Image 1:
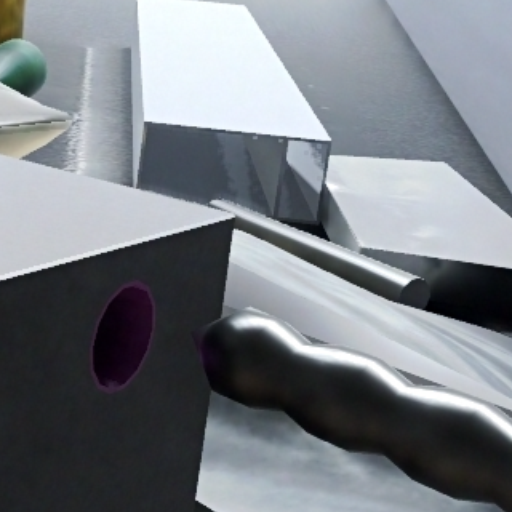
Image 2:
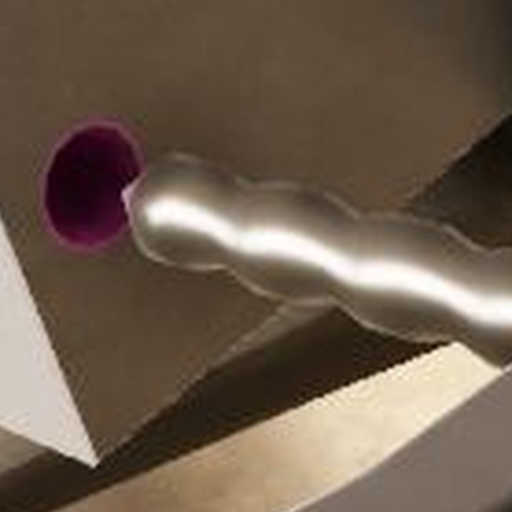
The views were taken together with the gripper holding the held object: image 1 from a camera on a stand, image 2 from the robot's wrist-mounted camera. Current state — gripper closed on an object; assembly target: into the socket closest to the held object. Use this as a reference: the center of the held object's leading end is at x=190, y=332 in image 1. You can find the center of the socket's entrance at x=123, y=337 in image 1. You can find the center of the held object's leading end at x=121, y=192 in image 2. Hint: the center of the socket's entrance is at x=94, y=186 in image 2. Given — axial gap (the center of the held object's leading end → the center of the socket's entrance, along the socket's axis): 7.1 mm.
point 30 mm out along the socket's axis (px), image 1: x=372, y=416
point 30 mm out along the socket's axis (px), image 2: x=326, y=248
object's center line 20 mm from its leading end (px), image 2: x=292, y=243
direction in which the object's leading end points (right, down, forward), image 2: [-0.84, -0.25, 0.48]
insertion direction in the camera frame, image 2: [-0.80, -0.22, 0.56]
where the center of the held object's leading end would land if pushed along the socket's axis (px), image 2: x=71, y=179
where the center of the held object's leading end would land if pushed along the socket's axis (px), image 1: x=136, y=315
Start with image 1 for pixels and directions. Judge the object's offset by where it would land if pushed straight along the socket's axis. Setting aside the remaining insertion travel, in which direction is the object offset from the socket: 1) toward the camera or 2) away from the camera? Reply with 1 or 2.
2
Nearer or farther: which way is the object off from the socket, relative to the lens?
Farther
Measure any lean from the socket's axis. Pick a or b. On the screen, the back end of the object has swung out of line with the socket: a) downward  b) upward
a
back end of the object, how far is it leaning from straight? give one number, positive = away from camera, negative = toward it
-3°
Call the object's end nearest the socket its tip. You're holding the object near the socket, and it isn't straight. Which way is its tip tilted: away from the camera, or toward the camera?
away
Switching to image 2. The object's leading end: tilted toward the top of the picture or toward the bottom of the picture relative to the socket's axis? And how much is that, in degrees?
1 degree up
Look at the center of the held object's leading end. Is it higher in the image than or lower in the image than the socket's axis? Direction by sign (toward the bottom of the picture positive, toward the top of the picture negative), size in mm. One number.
0
